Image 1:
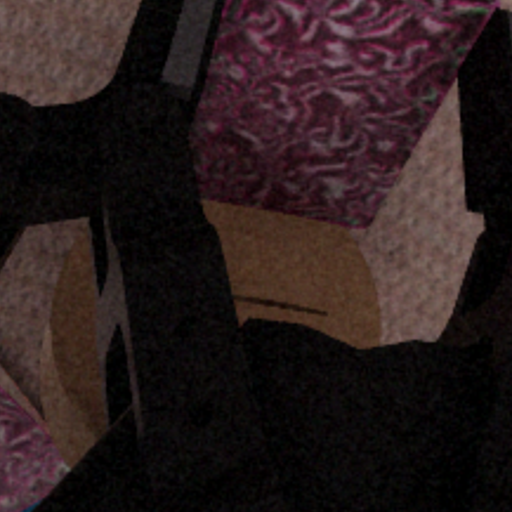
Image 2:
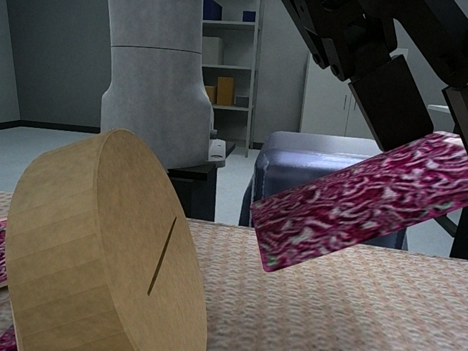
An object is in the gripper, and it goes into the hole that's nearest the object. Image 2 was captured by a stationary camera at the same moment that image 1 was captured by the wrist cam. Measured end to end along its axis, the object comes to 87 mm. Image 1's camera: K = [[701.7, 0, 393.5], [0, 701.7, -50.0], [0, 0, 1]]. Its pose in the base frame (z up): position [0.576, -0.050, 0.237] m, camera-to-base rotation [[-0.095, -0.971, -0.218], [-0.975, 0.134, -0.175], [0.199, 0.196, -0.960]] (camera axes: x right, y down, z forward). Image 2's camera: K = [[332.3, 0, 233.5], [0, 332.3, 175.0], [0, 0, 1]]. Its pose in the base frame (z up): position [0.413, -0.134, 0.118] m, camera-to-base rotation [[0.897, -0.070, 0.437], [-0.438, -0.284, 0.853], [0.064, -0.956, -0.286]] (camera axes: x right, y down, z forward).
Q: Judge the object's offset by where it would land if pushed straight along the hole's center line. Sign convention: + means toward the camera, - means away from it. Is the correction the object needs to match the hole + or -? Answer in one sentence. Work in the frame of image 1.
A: The correction is +.

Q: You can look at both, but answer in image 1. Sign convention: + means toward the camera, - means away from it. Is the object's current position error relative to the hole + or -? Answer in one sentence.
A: The error is -.
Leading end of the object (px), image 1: (265, 210)
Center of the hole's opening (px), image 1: (230, 296)
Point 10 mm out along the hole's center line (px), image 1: (239, 275)
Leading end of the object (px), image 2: (255, 231)
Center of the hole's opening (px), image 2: (165, 247)
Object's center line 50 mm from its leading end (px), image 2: (387, 182)
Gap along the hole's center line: 33.1 mm
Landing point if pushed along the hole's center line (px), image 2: (169, 258)
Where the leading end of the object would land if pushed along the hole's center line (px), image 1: (234, 281)

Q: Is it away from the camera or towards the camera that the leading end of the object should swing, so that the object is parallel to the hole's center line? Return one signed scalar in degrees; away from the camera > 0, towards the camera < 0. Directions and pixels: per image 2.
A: -1

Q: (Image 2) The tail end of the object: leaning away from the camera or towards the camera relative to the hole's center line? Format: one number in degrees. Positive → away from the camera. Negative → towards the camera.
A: -1

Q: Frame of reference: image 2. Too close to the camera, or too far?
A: Too far.

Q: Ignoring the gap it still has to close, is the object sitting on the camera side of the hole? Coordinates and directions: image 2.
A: No

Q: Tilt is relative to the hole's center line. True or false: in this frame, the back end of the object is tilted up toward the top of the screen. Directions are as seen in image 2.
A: True
